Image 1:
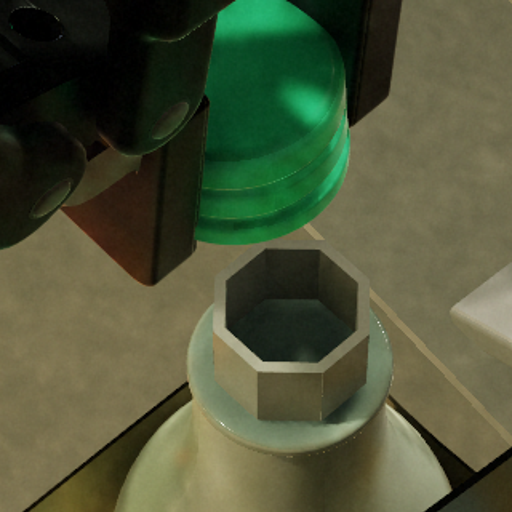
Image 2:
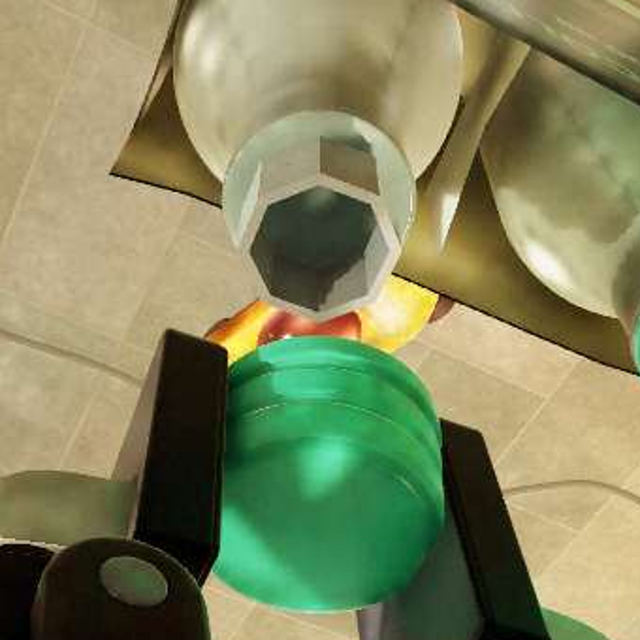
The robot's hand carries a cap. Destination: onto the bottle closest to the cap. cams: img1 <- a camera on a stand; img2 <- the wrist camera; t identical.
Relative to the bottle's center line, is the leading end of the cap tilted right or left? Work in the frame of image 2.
Right

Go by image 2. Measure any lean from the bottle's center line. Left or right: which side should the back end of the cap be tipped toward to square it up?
Right
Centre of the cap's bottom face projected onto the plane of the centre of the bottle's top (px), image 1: (239, 284)

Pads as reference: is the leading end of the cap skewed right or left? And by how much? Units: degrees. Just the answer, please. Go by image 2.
Right, 2.0 degrees
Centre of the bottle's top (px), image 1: (292, 304)
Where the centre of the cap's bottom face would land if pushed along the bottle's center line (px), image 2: (318, 300)
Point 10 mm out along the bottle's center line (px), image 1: (293, 261)
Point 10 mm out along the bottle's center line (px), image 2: (318, 290)
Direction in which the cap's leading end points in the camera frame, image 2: [0.06, -0.67, 0.74]
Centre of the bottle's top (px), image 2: (318, 250)

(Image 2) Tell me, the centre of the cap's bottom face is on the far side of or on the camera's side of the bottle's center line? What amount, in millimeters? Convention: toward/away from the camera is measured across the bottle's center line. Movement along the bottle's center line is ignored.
Far side, 7.0 mm

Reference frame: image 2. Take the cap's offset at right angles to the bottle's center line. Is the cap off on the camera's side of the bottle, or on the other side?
the other side

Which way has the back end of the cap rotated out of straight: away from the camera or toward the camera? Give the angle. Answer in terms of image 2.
Away from the camera, 4.6°

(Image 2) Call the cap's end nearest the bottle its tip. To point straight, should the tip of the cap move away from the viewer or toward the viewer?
away
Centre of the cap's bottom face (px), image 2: (319, 430)
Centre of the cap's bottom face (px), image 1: (238, 158)
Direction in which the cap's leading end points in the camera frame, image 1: [0.10, 0.56, 0.82]
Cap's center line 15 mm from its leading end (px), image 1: (230, 75)
